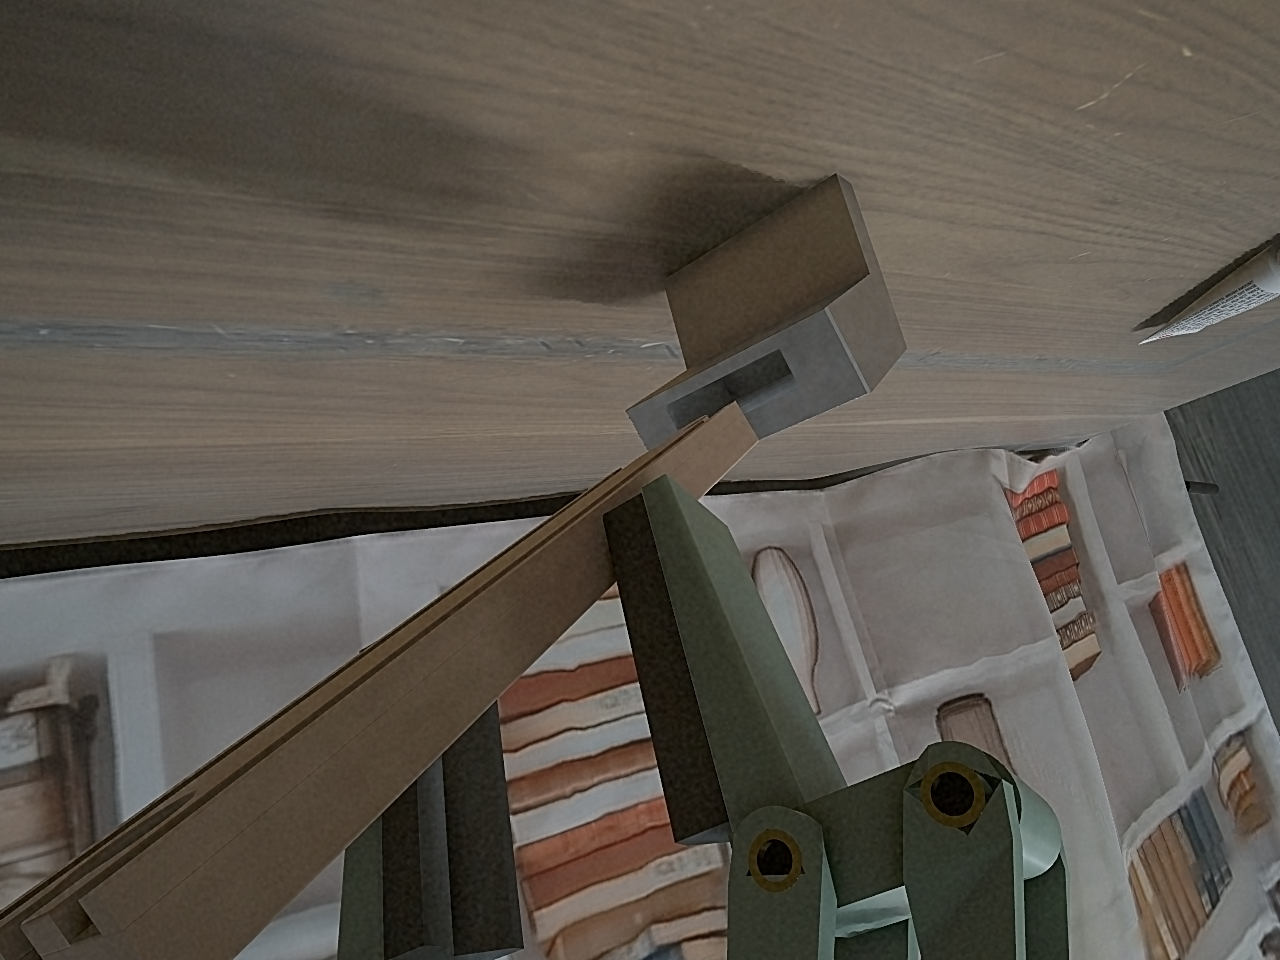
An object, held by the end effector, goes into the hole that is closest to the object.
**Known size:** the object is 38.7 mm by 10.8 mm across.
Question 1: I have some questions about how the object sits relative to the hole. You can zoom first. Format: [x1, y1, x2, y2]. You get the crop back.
[270, 290, 910, 930]
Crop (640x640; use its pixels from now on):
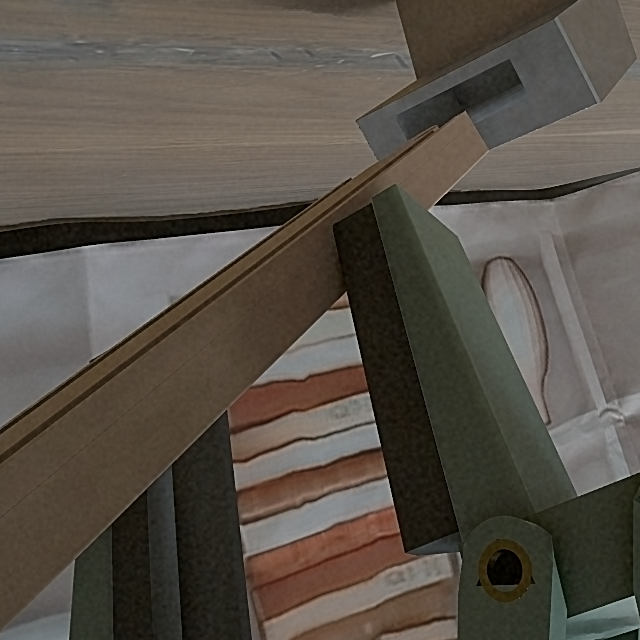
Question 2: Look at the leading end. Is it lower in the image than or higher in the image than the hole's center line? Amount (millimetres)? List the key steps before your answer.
Leading end at [435, 148], hole at [458, 107]
Gap along the axis ≈ 20.0 mm
Pushed straight in, it lands at [464, 123]
Its miss has a component of 14.6 px down in the image
Scale that way ≈ 3.4 px/mm
Offset = 14.6 / 3.4 = 4.3 mm
So: 4.3 mm lower
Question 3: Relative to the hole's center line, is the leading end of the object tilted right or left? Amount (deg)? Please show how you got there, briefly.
Leading end at [435, 148]
50 mm back along its center line: [353, 215]
If it were straight, that would be at [339, 230]
The difference has a component of 14.1 px right
At about 4.33 px/mm, that's 14.1 / 4.33 = 3.3 mm
Its back end leans asin(3.3 / 50) = 4° that way, so its leading end points left
So: 4 degrees left
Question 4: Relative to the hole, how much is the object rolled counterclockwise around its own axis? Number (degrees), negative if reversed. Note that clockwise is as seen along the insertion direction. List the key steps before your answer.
Across its leading end, its midline runs from [424, 130] to [446, 166]
Matched to the hole, that would run from [426, 129] to [445, 166]
So it's rolled about 4° counterclockwise
So: 4
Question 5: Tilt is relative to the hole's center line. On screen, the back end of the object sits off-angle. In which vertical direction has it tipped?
Up
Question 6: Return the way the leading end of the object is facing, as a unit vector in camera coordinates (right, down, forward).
[0.41, -0.32, 0.86]
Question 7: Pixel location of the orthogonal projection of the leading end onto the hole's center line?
[428, 131]
